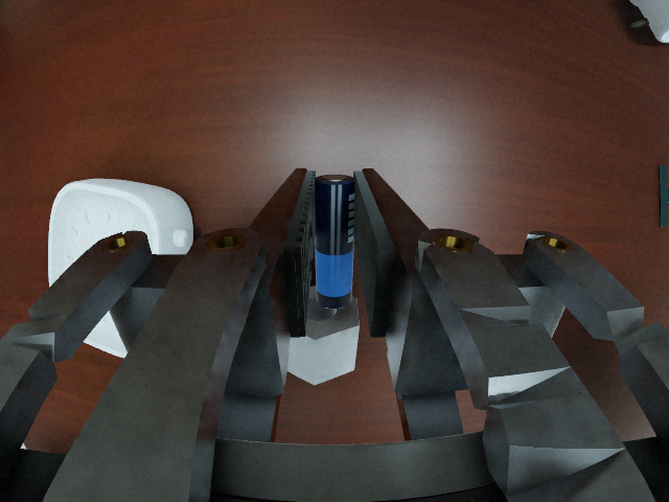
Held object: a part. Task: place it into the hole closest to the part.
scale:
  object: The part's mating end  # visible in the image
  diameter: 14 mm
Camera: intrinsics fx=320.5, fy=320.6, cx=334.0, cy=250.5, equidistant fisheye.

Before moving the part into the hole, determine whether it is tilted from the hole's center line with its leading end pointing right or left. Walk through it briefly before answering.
Leading end at (334, 302)
50 mm back along its center line: (334, 177)
If it were straight, that would be at (340, 178)
The difference has a component of 5.7 px left
At about 3.0 px/mm, that's 5.7 / 3.0 = 1.9 mm
Its tail end leans asin(1.9 / 50) = 2° that way, so its leading end points right
=> Right

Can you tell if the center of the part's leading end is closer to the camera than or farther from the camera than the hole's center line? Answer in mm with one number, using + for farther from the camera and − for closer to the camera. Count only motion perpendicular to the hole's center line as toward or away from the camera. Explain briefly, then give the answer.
Leading end at (334, 302), hole at (317, 308)
Gap along the axis ≈ 3.4 mm
Pushed straight in, it lands at (333, 309)
Its miss has a component of 0.2 px farther from the camera
Scale that way ≈ 1.47 px/mm
Offset = 0.2 / 1.47 = 0.1 mm
=> 0.1

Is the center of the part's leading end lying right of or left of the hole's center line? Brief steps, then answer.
Leading end at (334, 302), hole at (317, 308)
Gap along the axis ≈ 3.4 mm
Pushed straight in, it lands at (333, 309)
Its miss has a component of 15.9 px right
Scale that way ≈ 2.47 px/mm
Offset = 15.9 / 2.47 = 6.4 mm
=> Right

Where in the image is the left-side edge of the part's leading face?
(317, 302)

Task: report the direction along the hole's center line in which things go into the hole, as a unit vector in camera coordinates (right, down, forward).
[-0.04, 0.89, 0.44]

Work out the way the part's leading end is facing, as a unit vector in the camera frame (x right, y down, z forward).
[-0.01, 0.90, 0.43]
